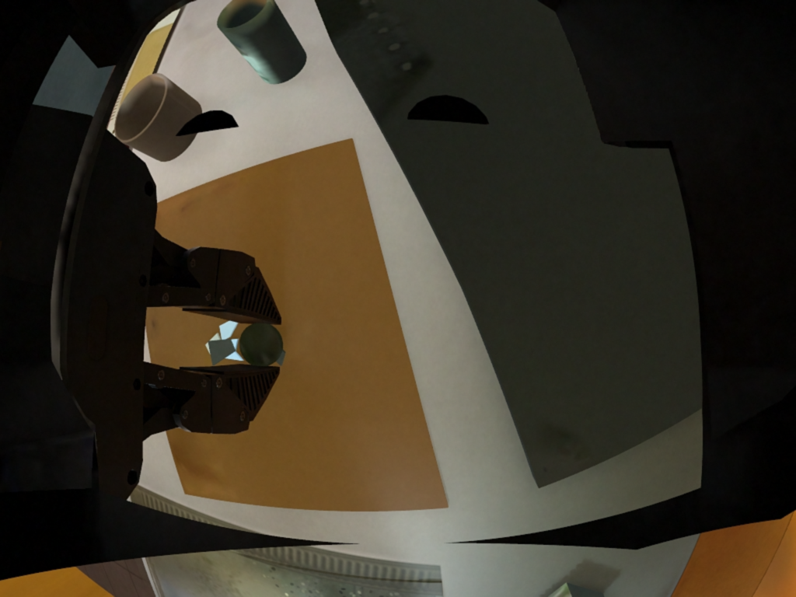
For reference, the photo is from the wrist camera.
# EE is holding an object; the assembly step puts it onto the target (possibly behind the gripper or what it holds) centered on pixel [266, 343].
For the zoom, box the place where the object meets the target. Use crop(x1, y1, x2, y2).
crop(210, 290, 310, 390)
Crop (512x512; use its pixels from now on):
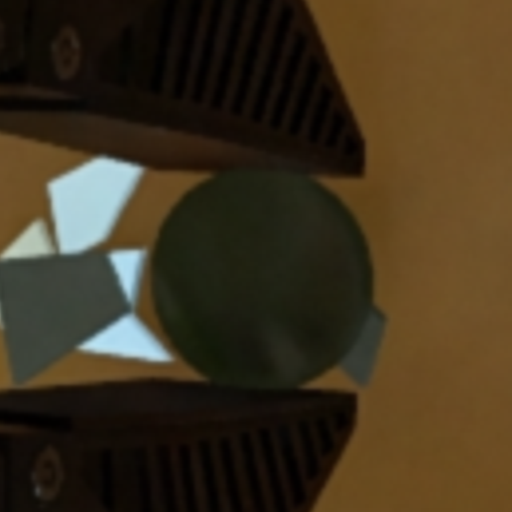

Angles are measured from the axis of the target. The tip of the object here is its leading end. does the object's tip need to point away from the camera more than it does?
no

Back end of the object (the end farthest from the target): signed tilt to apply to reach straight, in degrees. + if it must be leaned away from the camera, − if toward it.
11°
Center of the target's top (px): (287, 274)
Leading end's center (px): (270, 277)
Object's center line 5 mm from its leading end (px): (256, 281)
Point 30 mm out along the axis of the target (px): (153, 300)
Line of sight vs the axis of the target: 29°
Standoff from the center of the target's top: 5 mm
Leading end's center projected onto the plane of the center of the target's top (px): (289, 273)
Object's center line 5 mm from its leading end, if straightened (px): (249, 281)
